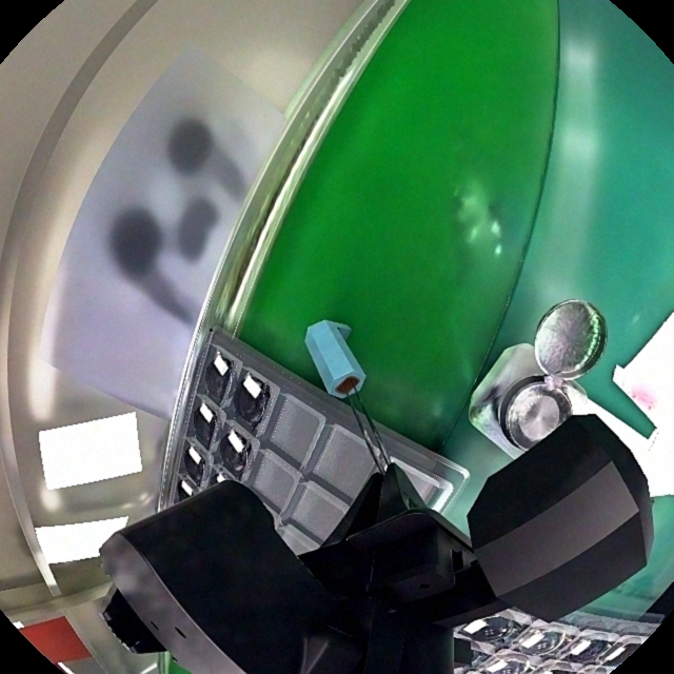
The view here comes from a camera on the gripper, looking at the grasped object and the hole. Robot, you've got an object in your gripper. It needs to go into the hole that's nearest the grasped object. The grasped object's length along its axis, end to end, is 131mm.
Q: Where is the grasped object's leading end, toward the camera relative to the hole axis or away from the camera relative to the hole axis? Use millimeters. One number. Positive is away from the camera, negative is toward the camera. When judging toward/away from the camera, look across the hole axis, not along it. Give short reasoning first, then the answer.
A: Leading end at (347, 383), hole at (347, 385)
Gap along the axis ≈ 1.1 mm
Pushed straight in, it lands at (346, 381)
Its miss has a component of 3.6 px toward the camera
Scale that way ≈ 0.88 px/mm
Offset = 3.6 / 0.88 = 4.1 mm
So: -4.1

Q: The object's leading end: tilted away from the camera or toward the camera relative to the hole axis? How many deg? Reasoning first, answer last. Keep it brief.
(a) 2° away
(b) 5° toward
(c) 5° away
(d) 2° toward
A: If it were straight, the object would be seen about 54° from end-on
It's seen about 59° from end-on
Its rear end leans 59 - 54 = 5° away from the camera, so its leading end points toward the camera
So: b

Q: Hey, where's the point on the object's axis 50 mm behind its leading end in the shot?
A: (377, 449)

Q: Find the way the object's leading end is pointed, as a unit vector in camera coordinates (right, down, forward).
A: [-0.33, -0.69, 0.65]
